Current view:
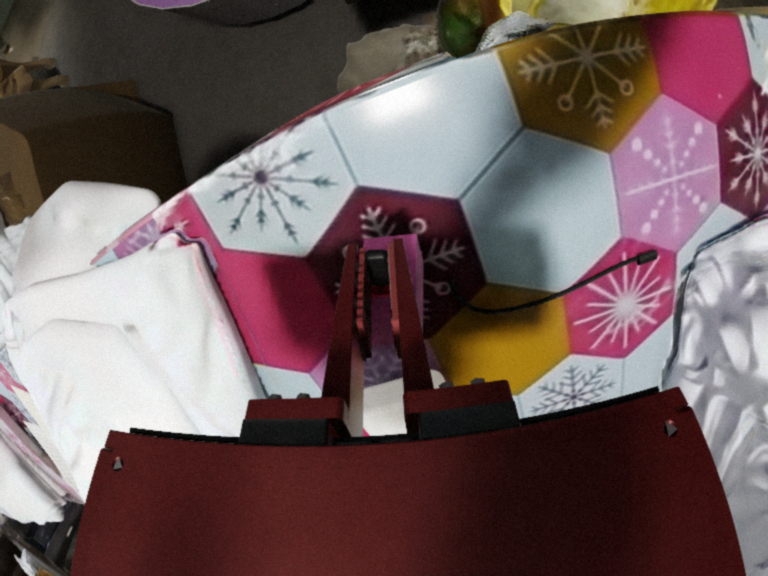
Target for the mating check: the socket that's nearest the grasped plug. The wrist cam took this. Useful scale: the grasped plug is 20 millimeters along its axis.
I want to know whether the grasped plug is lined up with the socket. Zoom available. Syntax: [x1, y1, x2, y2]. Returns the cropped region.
[340, 230, 440, 330]
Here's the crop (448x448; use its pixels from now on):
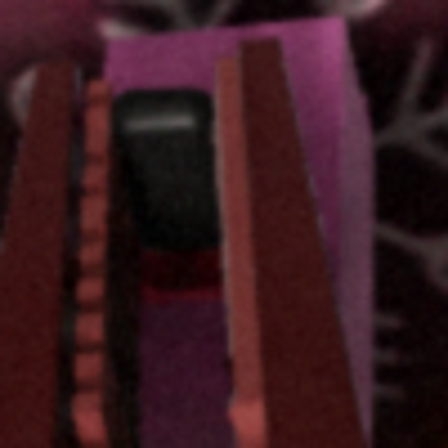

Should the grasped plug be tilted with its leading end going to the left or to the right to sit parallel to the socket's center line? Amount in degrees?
right, 7 degrees

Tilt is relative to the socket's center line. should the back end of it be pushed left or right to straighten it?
left

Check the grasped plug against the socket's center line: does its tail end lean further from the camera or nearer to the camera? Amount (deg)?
further, 3 degrees

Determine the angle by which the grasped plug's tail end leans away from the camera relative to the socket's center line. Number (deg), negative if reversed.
3
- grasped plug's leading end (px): (186, 237)
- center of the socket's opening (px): (209, 245)
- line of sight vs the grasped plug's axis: 41 degrees
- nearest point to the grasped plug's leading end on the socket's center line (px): (205, 232)
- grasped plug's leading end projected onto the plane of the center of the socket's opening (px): (191, 250)
